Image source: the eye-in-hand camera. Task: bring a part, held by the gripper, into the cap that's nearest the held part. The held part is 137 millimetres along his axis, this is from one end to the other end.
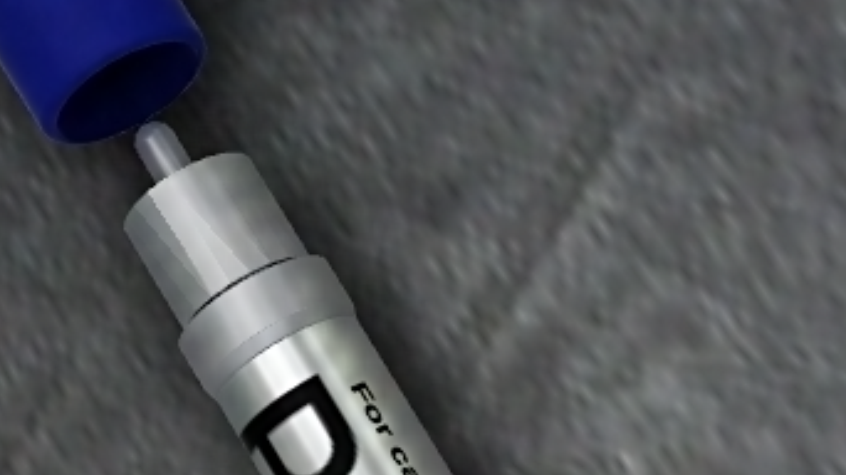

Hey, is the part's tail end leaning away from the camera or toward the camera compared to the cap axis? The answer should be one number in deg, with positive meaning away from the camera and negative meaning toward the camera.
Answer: -1
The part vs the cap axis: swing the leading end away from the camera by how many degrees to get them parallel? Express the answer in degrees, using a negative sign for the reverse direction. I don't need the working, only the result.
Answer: -1
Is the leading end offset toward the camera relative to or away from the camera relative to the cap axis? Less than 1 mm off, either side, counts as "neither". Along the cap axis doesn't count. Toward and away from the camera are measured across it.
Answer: away
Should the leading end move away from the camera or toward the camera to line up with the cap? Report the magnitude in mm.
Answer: toward, 2 mm
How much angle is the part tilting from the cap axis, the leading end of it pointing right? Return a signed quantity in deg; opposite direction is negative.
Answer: 1
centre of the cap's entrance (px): (128, 92)
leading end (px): (145, 125)
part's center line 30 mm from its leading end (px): (314, 405)
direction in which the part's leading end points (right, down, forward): [-0.52, -0.84, 0.16]
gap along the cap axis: 3 mm
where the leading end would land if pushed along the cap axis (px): (130, 100)
